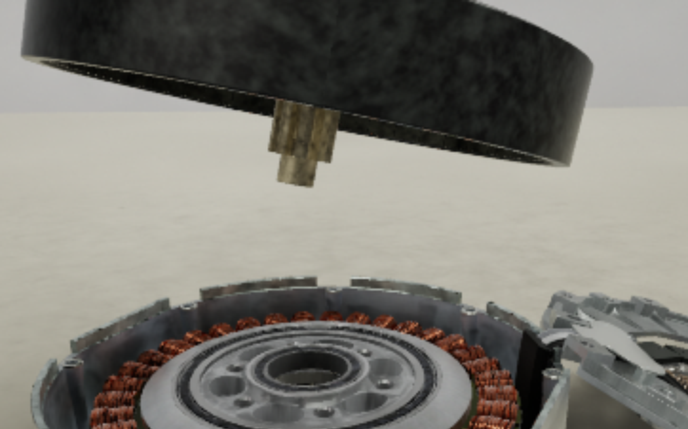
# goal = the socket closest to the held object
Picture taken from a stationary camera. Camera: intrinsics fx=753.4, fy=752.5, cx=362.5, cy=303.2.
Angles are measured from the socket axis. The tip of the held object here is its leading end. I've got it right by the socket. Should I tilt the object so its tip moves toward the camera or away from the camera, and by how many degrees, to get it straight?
Tip away from the camera, 8°
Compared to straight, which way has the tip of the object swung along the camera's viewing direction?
Toward the camera
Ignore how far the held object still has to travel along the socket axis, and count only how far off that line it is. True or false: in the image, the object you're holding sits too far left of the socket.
True
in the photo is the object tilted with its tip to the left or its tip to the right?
left
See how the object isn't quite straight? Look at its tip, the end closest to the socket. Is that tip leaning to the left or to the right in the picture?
Left
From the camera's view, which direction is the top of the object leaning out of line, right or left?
Right
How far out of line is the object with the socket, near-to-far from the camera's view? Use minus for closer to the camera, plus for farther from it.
-3.3 mm
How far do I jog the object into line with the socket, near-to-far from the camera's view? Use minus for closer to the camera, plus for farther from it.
+3.3 mm
